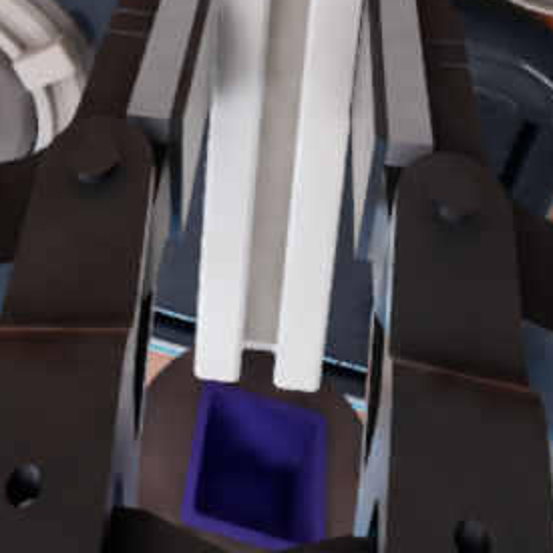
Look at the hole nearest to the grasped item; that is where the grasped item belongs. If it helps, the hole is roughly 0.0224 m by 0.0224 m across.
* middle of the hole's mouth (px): [258, 464]
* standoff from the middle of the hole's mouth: 33.6 mm
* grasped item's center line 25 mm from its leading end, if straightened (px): [299, 217]
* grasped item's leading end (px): [260, 327]
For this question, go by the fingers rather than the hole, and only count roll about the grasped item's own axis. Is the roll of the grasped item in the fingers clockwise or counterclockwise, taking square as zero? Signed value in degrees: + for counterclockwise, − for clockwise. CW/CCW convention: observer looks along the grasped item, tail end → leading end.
0
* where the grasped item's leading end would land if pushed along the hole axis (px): [214, 460]
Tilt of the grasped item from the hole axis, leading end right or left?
right
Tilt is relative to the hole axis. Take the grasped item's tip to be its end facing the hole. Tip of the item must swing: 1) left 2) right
1
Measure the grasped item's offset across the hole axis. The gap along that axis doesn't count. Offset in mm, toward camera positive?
3.7 mm
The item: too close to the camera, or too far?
Too close
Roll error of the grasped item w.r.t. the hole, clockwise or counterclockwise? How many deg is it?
counterclockwise, 1 deg
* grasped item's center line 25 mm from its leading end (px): [271, 212]
